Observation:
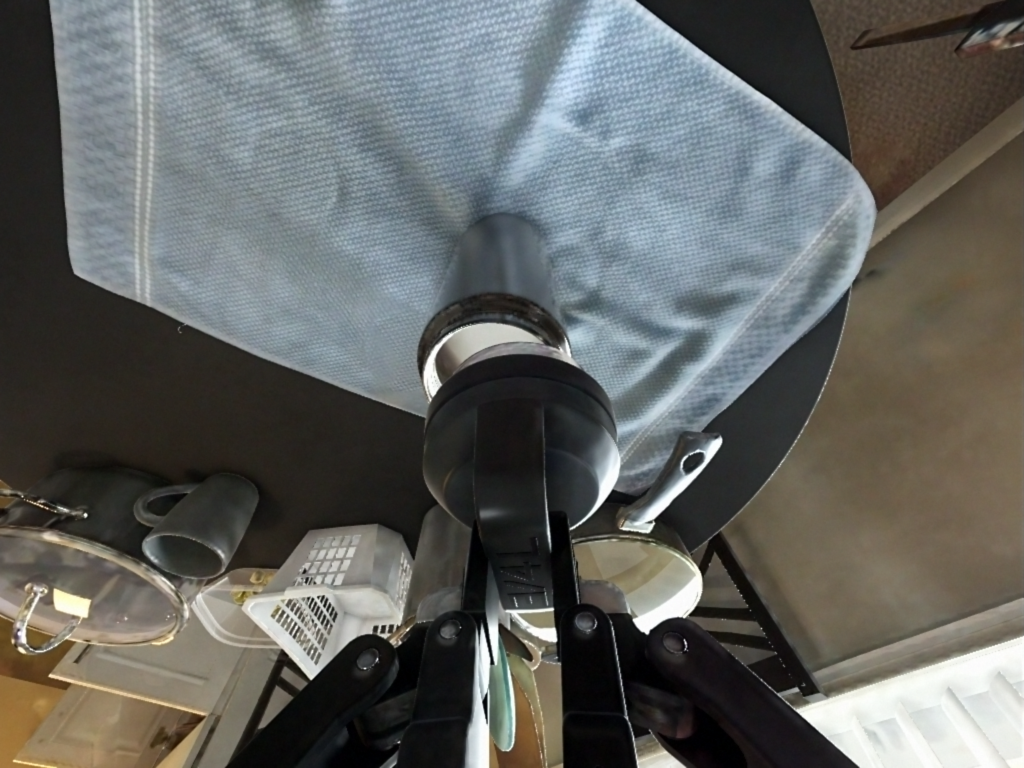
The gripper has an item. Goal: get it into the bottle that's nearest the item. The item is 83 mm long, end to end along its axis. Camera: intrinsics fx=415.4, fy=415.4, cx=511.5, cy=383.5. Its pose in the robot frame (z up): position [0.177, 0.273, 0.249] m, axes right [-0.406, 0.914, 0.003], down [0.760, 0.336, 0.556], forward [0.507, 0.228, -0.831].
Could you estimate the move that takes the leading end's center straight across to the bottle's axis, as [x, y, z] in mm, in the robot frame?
[10.9, -9.3, 0.0]
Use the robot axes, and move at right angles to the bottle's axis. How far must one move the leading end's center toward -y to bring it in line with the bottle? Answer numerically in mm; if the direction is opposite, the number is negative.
9.3
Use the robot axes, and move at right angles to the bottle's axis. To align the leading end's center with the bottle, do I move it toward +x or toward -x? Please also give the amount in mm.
10.9 mm +x
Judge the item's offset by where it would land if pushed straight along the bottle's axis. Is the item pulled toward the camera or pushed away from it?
pulled
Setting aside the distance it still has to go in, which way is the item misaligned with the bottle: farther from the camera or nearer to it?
Nearer
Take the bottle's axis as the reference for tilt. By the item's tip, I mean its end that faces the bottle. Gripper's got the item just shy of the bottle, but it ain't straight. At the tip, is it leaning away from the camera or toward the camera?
Toward
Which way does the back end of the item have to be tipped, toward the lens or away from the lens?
Toward the lens
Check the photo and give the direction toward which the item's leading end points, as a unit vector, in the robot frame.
[-0.05, -0.02, -1.00]
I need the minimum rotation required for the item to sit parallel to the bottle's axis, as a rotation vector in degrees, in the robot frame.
[1, -3, 0]
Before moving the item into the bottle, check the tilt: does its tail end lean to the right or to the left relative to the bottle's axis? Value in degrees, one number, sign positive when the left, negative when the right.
0.2
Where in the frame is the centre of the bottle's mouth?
(493, 385)
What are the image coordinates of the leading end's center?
(519, 404)
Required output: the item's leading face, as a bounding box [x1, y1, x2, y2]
[445, 341, 593, 455]
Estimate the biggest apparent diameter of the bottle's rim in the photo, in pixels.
136
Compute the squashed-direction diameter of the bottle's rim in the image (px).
112
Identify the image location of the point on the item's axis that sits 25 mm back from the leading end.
(520, 443)
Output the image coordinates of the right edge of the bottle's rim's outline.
(561, 386)
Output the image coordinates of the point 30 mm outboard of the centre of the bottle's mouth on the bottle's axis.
(491, 422)
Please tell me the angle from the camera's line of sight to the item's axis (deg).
39.8
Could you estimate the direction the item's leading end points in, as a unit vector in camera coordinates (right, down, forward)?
[0.00, -0.60, 0.80]
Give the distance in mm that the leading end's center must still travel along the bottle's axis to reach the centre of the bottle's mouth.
24.3 mm
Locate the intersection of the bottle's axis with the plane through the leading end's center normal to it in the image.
(491, 414)
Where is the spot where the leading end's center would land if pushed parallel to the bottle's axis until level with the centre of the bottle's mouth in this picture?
(518, 375)
